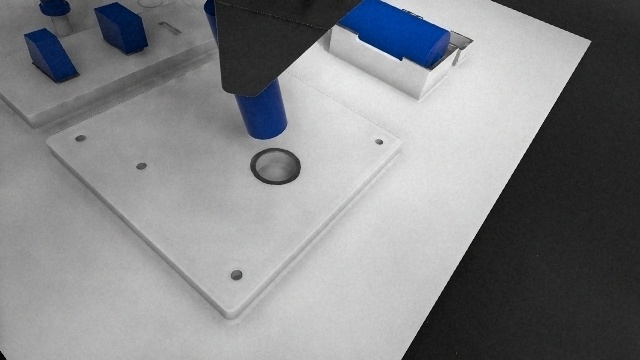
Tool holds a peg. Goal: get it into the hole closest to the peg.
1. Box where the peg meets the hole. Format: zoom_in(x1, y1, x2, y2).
zoom_in(210, 60, 350, 200)
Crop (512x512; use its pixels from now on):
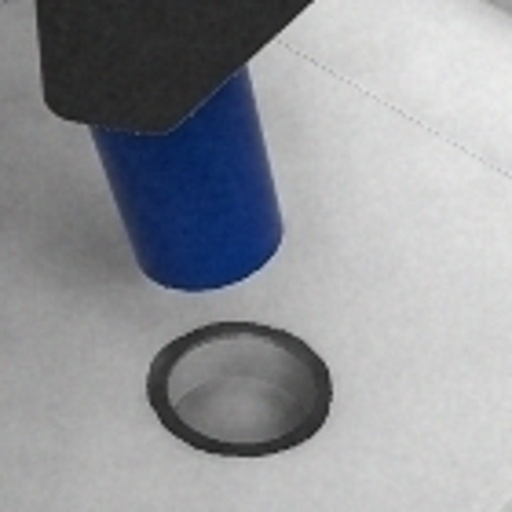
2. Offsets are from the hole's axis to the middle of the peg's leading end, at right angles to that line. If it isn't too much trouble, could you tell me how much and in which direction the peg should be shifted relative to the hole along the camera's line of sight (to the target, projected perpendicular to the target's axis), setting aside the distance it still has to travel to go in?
4.1 mm toward the camera
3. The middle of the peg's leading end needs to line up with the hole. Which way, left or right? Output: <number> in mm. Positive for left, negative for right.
-4.2
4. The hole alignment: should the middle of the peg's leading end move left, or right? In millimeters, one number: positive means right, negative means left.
4.2
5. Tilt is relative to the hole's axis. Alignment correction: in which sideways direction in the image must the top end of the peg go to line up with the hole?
Right
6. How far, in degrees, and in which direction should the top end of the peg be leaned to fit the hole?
13° to the right
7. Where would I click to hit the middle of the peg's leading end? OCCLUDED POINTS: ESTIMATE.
(209, 239)
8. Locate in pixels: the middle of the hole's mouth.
(242, 386)
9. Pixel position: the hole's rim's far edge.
(243, 333)
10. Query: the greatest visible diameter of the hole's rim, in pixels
149 px
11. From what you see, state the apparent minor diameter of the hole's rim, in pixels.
109 px
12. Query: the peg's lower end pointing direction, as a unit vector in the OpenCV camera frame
[0.10, 0.61, 0.79]
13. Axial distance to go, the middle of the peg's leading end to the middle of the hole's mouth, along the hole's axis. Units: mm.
18.5 mm
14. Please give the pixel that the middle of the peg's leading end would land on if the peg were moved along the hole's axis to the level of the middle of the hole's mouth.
(206, 359)
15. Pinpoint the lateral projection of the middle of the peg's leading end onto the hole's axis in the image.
(248, 267)
